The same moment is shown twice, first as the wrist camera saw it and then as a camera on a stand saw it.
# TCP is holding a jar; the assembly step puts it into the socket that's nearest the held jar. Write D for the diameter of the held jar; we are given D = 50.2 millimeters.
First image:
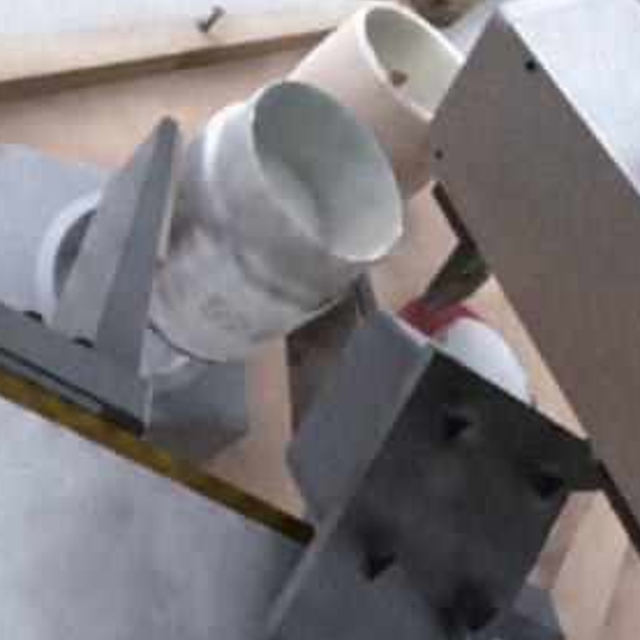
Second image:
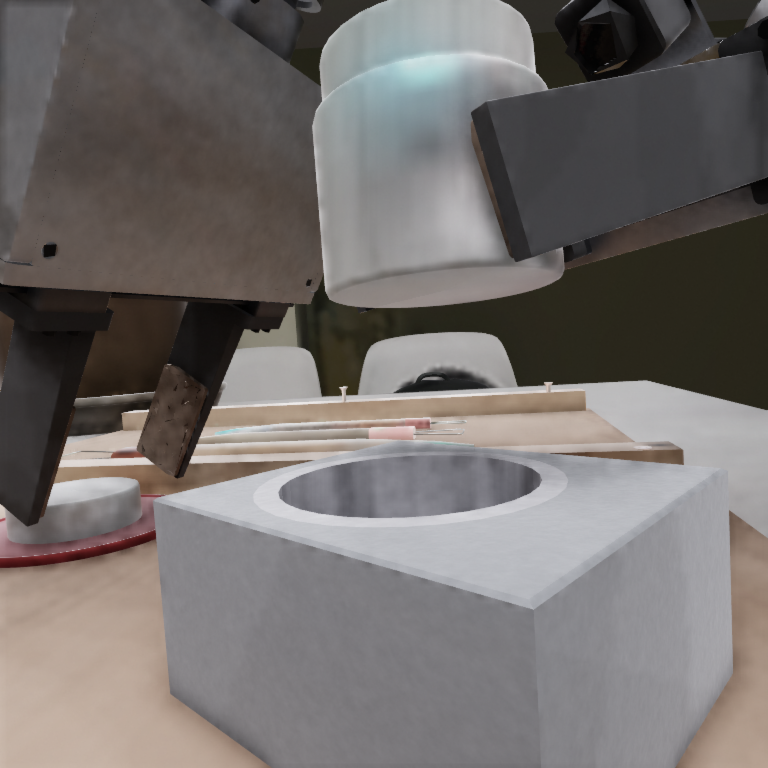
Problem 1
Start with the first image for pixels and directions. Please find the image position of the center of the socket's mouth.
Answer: x=137, y=281
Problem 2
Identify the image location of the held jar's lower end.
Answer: x=202, y=261
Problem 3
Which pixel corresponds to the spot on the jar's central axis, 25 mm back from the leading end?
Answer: x=260, y=216
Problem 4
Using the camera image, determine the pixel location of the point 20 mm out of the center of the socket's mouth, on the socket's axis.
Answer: x=170, y=249
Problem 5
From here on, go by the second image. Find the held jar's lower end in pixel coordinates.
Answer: x=443, y=291
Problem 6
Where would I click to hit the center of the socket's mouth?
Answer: x=408, y=480
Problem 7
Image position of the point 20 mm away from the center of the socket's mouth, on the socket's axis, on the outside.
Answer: x=402, y=382
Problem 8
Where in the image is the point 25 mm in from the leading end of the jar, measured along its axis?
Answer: x=433, y=175
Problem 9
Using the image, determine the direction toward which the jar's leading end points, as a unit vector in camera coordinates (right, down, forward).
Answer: [0.08, 1.00, -0.01]
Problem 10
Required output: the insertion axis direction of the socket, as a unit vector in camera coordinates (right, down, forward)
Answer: [0.06, 1.00, 0.07]
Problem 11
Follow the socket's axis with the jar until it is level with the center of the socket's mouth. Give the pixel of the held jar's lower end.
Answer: x=453, y=468
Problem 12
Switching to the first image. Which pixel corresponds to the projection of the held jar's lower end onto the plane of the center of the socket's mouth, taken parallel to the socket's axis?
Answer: x=133, y=326
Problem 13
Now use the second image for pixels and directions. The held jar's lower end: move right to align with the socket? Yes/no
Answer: no
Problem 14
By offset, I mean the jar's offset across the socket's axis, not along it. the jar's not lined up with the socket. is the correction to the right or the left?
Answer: to the left
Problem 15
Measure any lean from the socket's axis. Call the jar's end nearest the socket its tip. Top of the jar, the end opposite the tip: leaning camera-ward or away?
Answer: Away
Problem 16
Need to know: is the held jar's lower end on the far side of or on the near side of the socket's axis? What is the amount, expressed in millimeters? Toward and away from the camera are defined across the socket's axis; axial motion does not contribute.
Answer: 9.8 mm to the far side
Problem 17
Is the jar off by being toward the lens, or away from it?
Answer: Away from the lens, 9.8 mm.
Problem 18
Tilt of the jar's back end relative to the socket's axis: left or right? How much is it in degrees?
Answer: 1.3° left
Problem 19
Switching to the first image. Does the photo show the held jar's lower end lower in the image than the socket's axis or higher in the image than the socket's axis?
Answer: lower
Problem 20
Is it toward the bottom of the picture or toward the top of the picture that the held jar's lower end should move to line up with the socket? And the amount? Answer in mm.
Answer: 8.3 mm up
